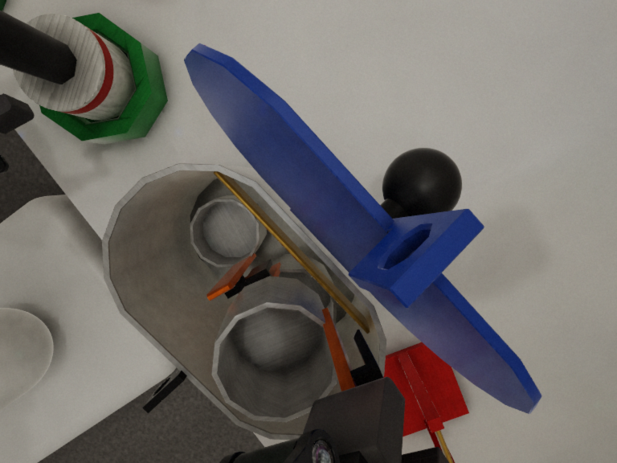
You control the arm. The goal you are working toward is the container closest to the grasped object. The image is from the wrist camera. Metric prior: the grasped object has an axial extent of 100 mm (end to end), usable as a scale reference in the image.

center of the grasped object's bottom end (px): (277, 325)
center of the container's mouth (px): (291, 312)
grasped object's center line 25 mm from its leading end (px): (276, 350)
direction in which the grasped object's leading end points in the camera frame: [-0.07, -0.14, 0.99]
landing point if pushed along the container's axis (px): (288, 282)
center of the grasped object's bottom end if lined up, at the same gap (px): (281, 366)
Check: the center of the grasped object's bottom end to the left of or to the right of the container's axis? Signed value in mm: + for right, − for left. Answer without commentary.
-5.9
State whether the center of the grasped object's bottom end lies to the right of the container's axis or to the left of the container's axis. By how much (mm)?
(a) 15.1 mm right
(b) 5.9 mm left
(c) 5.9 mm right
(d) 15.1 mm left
b
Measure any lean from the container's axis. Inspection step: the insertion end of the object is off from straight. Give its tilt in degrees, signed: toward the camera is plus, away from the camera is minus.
-2°
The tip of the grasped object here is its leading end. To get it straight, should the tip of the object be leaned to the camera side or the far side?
Lean it 2° to the camera side.
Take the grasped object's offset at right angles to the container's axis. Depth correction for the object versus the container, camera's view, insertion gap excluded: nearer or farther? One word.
farther
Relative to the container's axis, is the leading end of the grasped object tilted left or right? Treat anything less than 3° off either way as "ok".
left
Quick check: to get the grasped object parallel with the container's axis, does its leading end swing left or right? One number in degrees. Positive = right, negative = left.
+5
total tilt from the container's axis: 5°
